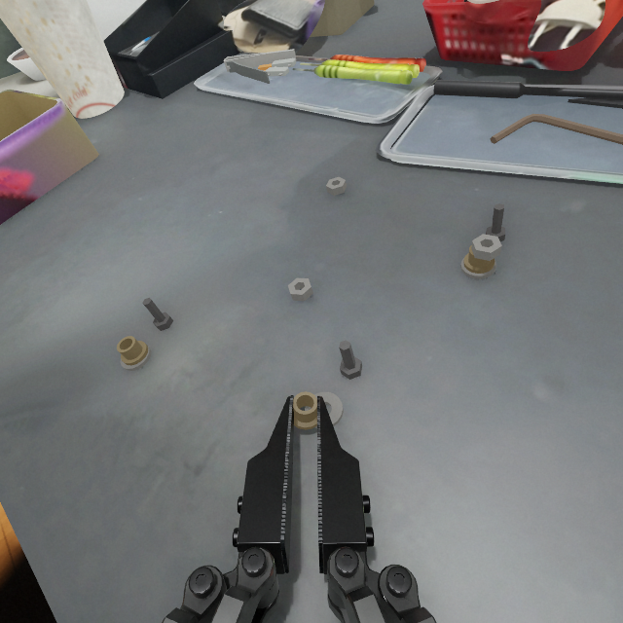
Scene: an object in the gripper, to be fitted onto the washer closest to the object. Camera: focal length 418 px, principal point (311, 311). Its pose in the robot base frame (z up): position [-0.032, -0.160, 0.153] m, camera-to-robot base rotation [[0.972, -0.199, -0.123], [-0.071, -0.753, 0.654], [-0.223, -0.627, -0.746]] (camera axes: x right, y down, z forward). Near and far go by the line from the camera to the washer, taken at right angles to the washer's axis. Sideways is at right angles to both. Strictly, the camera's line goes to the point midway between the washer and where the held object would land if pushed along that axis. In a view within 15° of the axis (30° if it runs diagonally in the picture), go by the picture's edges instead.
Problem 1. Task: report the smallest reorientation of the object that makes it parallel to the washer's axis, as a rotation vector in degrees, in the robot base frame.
[0, -11, 0]
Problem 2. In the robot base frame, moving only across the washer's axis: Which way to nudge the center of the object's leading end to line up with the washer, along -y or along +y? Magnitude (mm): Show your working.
Move right ≈ 7.1 mm, along [0.95, 0.33, 0.00]
Move to the far side ≈ -0.6 mm, along [-0.33, 0.95, 0.00]
y: 7.1 × 0.33 + -0.6 × 0.95 = 1.8 mm
So: +y, 1.8 mm
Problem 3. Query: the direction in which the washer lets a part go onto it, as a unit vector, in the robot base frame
[0.00, 0.00, -1.00]
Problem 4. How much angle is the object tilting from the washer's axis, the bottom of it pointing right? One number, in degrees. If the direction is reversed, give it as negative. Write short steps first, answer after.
Bottom at (306, 413)
10 mm back along its center line: (305, 401)
If it were straight, that would be at (300, 402)
The difference has a component of 4.8 px right
At about 2.59 px/mm, that's 4.8 / 2.59 = 1.9 mm
Its upper end leans asin(1.9 / 10) = 11° that way, so its bottom points left
So: -11
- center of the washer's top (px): (323, 409)
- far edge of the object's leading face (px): (299, 399)
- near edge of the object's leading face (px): (312, 428)
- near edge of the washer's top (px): (331, 425)
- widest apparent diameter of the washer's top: 39 px
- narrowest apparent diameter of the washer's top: 34 px
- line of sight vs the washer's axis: 29°
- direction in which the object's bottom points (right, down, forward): [0.03, 0.66, 0.75]
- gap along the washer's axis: 2.0 mm
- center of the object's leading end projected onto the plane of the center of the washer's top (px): (307, 415)
